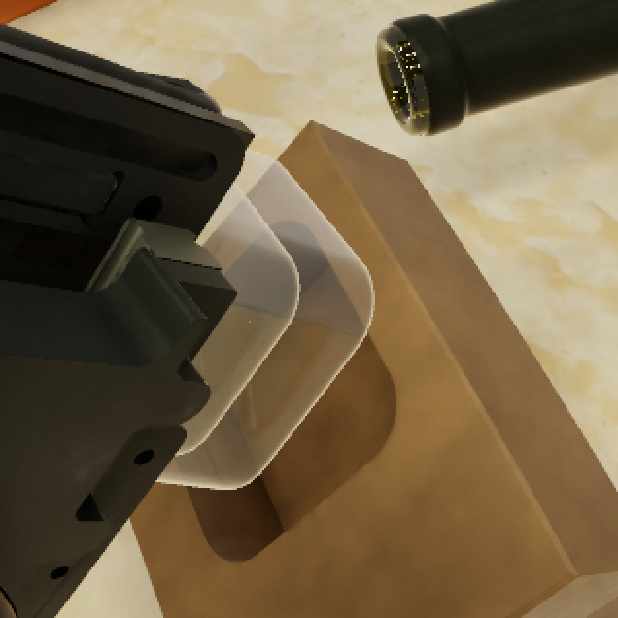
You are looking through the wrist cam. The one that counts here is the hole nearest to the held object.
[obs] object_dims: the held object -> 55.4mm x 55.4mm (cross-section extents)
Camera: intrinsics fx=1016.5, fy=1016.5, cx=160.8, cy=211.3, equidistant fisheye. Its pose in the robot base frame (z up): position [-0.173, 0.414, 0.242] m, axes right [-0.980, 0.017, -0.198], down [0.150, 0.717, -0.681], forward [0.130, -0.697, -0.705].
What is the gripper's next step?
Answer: Swing the held object's rear end 3.5° to the near side, pivoting on its leading end. Turn it 9.8° clockwise, as seen from its rear end. Shift the held object 1.4 cm toward the bottom of the picture and 0.2 cm to the far side. Then guide it straight in.
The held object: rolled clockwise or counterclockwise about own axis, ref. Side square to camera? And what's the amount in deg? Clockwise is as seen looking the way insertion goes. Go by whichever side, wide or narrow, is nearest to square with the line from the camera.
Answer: 30.7° clockwise
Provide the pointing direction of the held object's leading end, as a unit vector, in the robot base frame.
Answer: [-0.68, -0.19, -0.71]
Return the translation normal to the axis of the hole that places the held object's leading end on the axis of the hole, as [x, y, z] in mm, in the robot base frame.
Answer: [5.6, 9.9, -8.2]
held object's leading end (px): (259, 322)
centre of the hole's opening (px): (259, 391)
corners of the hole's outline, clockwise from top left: (293, 197), (415, 421), (222, 582), (140, 366)
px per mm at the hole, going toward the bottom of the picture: 4.8
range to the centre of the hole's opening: 21.3 cm
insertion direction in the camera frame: [0.77, 0.22, 0.60]
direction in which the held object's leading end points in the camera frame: [0.80, 0.25, 0.54]
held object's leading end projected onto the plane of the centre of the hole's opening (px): (277, 326)
